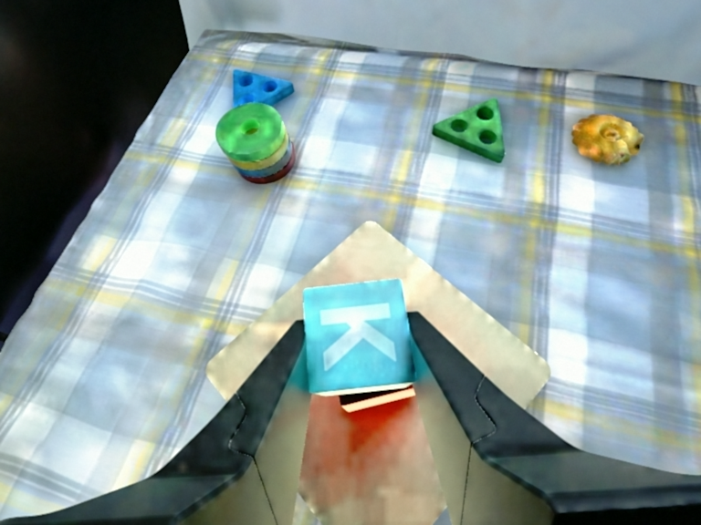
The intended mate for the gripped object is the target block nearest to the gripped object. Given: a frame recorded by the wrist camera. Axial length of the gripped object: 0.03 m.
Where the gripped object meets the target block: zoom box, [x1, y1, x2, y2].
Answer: [260, 230, 480, 450]
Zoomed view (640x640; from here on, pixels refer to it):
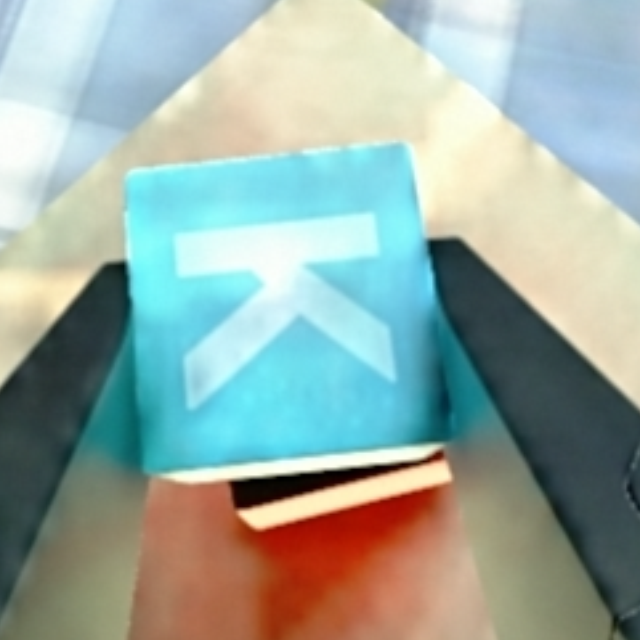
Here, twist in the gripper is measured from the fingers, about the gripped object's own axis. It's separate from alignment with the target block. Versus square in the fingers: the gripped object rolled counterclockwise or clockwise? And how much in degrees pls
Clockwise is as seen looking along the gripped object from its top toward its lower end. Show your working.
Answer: Across its lower end, its midline runs from [172, 356] to [411, 331]
Square in the fingers, that would run from [172, 352] to [411, 335]
So it's rolled about 2° counterclockwise
=> counterclockwise, 2 degrees
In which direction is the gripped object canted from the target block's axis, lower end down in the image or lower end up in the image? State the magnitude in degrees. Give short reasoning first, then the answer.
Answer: Lower end at [291, 344]
30 mm back along its center line: [281, 299]
If it were straight, that would be at [277, 277]
The difference has a component of 22.6 px down in the image
At about 10.23 px/mm, that's 22.6 / 10.23 = 2.2 mm
Its top leans asin(2.2 / 30) = 4° that way, so its lower end points up in the image
=> up, 4 degrees
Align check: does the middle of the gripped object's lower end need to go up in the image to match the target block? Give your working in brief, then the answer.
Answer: Lower end at [291, 344], target block at [324, 361]
Gap along the axis ≈ 4.0 mm
Pushed straight on, it lands at [293, 351]
Its miss has a component of 11.2 px up in the image
Scale that way ≈ 8.14 px/mm
Offset = 11.2 / 8.14 = 1.4 mm
=> no
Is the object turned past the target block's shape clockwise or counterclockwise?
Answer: clockwise
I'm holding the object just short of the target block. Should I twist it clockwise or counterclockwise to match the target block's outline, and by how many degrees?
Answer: Counterclockwise, 8 degrees.
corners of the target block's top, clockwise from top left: [182, 277], [406, 221], [478, 453], [233, 516]
